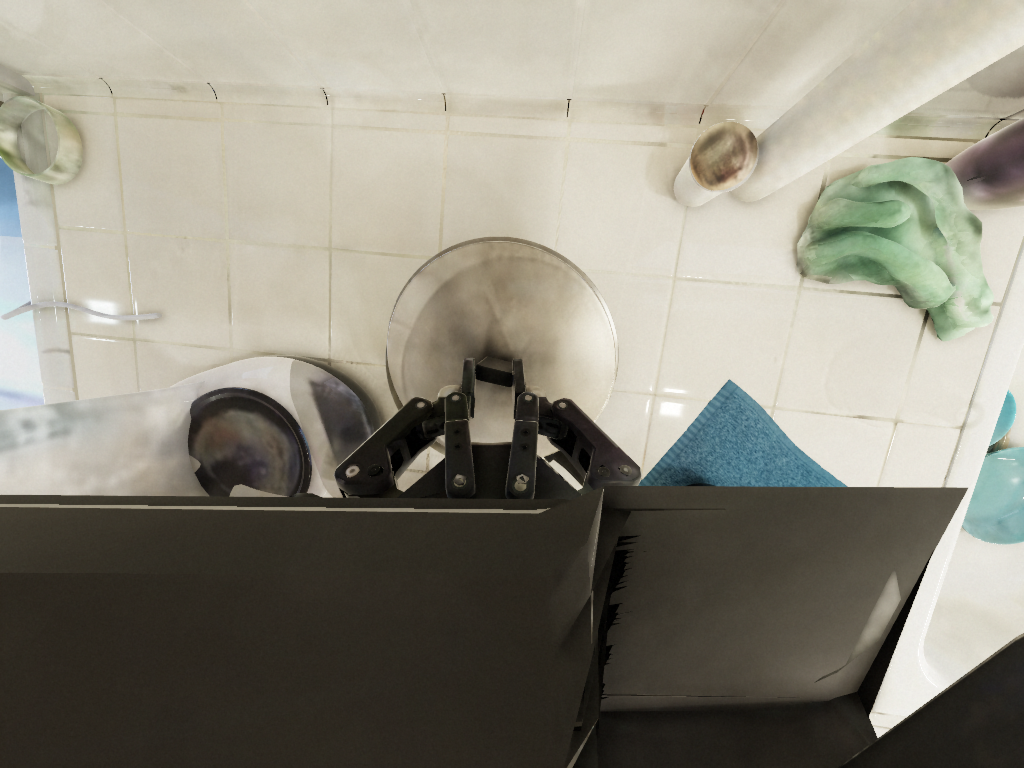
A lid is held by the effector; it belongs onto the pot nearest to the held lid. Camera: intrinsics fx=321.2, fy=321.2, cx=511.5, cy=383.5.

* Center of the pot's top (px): [486, 366]
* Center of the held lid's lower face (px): [500, 362]
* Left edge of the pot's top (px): [384, 365]
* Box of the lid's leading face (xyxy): [387, 237, 618, 461]
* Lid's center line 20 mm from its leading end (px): [497, 369]

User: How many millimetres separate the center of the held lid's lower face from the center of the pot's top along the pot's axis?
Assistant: Can't tell exactly from nearly end-on: roughly 0 to 22 mm. A side view would settle it.
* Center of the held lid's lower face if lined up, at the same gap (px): [482, 368]
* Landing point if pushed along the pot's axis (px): [503, 360]
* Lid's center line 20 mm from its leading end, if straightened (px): [497, 364]

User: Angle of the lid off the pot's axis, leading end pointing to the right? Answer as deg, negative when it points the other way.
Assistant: 0

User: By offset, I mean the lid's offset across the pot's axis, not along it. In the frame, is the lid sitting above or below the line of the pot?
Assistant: Above

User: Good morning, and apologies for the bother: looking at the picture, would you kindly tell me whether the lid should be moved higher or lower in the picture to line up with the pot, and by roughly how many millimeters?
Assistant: Lower, by 5.2 mm

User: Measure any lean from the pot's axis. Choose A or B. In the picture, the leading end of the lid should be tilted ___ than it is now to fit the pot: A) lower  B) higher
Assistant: A

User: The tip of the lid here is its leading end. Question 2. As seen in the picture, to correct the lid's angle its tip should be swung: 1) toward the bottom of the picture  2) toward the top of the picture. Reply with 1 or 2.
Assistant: 1
